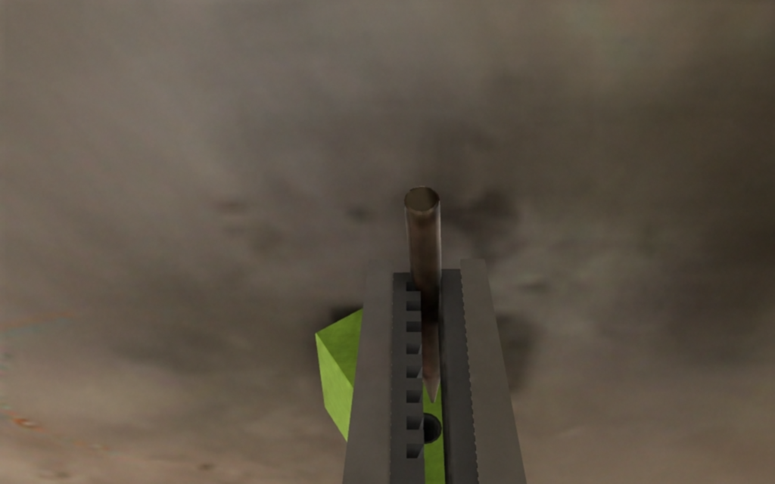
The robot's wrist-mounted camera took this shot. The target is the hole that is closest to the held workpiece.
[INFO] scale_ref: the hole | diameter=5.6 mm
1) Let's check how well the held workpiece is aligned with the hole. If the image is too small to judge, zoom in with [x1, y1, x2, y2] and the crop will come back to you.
[320, 274, 530, 484]
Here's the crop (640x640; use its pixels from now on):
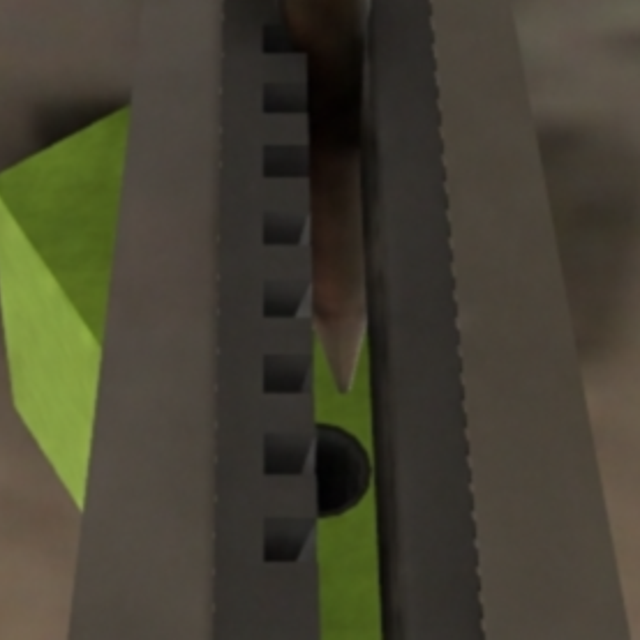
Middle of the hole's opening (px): (319, 469)
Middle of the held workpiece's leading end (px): (343, 388)
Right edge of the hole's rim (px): (364, 473)
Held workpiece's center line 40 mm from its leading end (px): (327, 75)
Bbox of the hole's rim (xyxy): [274, 429, 364, 510]
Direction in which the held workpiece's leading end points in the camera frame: [0.07, 0.54, 0.84]

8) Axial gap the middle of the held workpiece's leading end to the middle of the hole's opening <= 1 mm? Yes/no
No
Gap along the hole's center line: 3.9 mm

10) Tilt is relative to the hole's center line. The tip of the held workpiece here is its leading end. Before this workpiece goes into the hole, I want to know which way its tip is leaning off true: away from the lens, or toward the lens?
Away from the lens

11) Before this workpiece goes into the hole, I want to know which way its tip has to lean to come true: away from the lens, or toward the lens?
Toward the lens

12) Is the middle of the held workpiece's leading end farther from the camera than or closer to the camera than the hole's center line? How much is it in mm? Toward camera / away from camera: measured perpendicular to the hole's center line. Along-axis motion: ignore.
Farther, 3.7 mm

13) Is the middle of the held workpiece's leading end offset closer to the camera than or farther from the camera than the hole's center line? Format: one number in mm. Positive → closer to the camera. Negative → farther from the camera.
-3.7

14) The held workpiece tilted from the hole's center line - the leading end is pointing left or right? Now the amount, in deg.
Right, 2.9 degrees
